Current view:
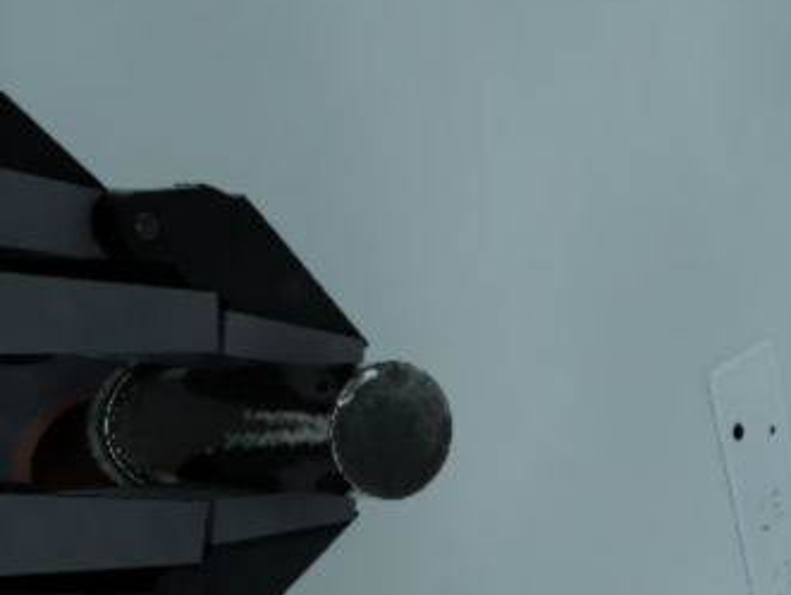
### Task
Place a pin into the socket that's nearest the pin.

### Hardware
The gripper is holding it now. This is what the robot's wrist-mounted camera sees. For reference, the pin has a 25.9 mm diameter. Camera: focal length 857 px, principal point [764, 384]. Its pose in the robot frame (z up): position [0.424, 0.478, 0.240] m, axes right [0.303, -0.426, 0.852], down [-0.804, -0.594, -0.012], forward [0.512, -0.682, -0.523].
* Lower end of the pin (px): [167, 424]
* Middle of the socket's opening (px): [120, 466]
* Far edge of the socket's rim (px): [198, 469]
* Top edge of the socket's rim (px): [130, 394]
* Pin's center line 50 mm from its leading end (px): [334, 429]
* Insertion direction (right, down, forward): [-0.85, 0.01, 0.52]
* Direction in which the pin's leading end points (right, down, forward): [-0.86, 0.01, 0.51]
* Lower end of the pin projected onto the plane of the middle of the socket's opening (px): [127, 423]
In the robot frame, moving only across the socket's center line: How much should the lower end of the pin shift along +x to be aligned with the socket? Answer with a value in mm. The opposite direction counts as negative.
-7
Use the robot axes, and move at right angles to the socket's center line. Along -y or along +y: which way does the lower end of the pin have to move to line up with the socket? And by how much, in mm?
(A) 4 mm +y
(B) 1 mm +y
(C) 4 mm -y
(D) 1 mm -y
C
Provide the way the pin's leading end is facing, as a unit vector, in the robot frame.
[0.00, 0.01, -1.00]
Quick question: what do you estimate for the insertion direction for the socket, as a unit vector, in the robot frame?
[0.00, 0.00, -1.00]
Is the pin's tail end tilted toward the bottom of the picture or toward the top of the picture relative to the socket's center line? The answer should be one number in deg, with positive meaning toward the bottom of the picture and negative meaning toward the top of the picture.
0
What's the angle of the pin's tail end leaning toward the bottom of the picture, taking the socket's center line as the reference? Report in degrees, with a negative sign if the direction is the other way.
0
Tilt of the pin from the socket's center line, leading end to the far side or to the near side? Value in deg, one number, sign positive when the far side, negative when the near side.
-1
